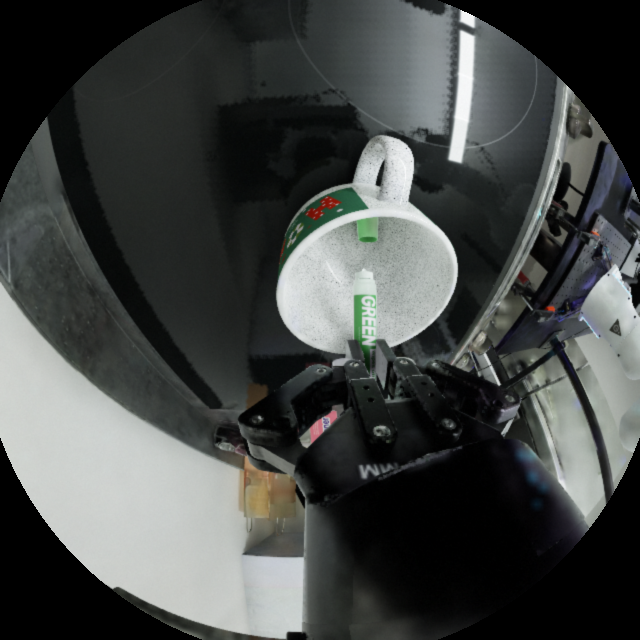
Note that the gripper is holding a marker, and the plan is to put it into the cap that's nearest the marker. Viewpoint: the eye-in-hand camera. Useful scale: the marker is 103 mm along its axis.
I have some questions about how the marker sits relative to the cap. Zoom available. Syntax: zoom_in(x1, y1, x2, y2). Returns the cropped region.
zoom_in(300, 210, 420, 330)
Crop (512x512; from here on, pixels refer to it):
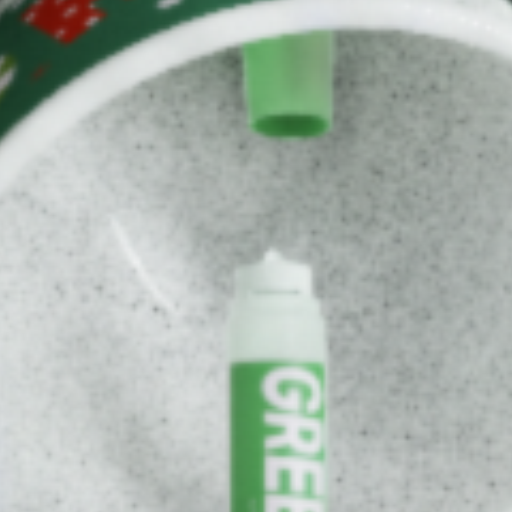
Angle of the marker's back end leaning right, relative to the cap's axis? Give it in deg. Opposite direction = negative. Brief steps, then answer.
Leading end at [272, 250]
30 mm back along its center line: [276, 417]
If it were straight, that would be at [272, 417]
The difference has a component of 4.2 px right
At about 5.66 px/mm, that's 4.2 / 5.66 = 0.7 mm
Its back end leans asin(0.7 / 30) = 1° that way, so its leading end points left
So: +1
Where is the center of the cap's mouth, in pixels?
[290, 126]
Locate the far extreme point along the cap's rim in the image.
[290, 138]
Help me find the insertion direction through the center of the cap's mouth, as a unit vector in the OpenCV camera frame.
[0.02, -1.00, -0.01]
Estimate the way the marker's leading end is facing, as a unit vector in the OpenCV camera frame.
[0.00, -1.00, 0.02]
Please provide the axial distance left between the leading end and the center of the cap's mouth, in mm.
24.9 mm
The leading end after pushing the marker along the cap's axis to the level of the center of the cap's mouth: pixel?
[270, 119]
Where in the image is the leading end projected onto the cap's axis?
[292, 254]
